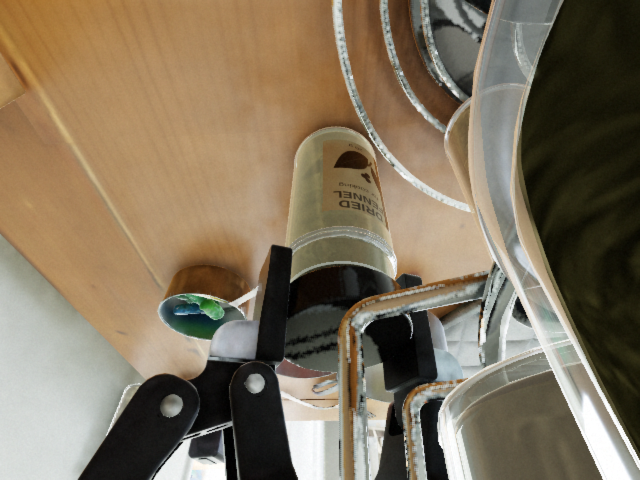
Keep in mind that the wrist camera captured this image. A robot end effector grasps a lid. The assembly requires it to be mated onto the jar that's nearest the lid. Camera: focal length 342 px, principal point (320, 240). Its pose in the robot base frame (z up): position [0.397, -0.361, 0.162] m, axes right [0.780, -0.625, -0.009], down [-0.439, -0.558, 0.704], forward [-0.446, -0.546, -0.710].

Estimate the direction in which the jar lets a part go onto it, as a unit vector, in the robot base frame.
[0.00, 0.00, -1.00]
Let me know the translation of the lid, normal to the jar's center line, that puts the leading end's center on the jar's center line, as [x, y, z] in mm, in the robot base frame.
[0.4, 0.1, 0.0]
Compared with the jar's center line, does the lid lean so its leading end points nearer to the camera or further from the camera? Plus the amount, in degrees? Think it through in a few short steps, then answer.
Leading end at (339, 309)
10 mm back along its center line: (342, 334)
If it were straight, that would be at (340, 334)
The difference has a component of 0.3 px nearer to the camera
At about 1.57 px/mm, that's 0.3 / 1.57 = 0.2 mm
Its back end leans asin(0.2 / 10) = 1° that way, so its leading end points further from the camera
So: further, 1 degree
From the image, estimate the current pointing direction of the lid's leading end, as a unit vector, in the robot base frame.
[-0.06, 0.02, -1.00]
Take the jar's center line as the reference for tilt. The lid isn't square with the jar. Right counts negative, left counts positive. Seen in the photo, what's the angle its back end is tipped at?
-4°
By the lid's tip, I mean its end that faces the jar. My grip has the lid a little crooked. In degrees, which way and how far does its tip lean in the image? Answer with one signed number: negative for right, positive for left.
4°
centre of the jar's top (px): (340, 298)
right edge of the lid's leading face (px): (404, 303)
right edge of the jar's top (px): (397, 296)
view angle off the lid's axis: 55 degrees
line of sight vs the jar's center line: 55 degrees
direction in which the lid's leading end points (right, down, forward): [-0.05, -0.69, 0.73]
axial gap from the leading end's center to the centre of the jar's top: 4.2 mm
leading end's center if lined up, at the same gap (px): (340, 308)
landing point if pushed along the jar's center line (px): (339, 299)
